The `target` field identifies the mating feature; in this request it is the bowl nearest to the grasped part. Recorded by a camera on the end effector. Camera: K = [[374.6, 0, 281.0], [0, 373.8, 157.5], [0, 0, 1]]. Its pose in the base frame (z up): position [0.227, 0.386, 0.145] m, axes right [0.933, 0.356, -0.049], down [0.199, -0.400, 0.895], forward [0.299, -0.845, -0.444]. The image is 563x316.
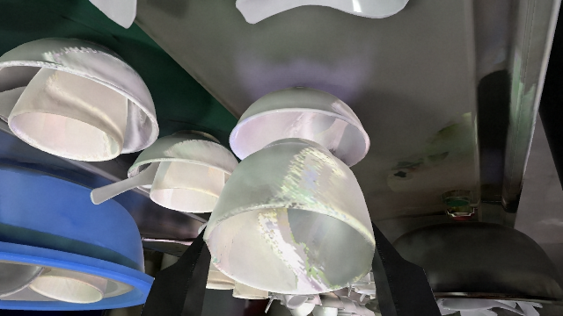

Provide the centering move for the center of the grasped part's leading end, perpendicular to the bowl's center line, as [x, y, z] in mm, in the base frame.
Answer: [16.7, -37.0, 0.0]
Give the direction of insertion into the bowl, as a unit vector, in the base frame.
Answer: [0.00, 0.00, -1.00]
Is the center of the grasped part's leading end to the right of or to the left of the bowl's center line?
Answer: Left
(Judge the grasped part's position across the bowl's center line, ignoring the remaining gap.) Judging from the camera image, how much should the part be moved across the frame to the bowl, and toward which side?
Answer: 1.5 mm toward the right
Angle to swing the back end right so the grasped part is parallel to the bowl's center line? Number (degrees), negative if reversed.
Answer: 1.7
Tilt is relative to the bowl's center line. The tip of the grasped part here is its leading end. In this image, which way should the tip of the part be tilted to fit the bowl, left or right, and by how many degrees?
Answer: Left, 1.7 degrees
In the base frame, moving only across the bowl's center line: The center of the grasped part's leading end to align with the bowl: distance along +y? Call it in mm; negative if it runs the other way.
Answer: -37.0
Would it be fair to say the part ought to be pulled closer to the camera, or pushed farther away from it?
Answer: pushed
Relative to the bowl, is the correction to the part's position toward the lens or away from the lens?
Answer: Away from the lens
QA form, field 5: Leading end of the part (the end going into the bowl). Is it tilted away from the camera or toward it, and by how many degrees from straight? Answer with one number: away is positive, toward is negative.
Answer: 17.8°
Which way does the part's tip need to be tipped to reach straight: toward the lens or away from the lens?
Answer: Toward the lens, by 17.8°.
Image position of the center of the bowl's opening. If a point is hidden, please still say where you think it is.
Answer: (298, 148)
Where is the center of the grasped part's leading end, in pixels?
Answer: (295, 167)
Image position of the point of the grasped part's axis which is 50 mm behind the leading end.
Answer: (288, 257)
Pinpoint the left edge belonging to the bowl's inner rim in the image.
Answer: (233, 146)
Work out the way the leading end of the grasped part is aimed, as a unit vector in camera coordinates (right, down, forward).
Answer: [0.08, -0.71, 0.70]
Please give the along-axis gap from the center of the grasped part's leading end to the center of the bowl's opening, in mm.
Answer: 32.3 mm
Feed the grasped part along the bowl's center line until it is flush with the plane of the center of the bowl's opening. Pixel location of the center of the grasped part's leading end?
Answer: (297, 113)
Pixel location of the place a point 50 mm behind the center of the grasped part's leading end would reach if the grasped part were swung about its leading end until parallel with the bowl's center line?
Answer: (291, 270)
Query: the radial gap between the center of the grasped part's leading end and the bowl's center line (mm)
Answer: 40.6 mm
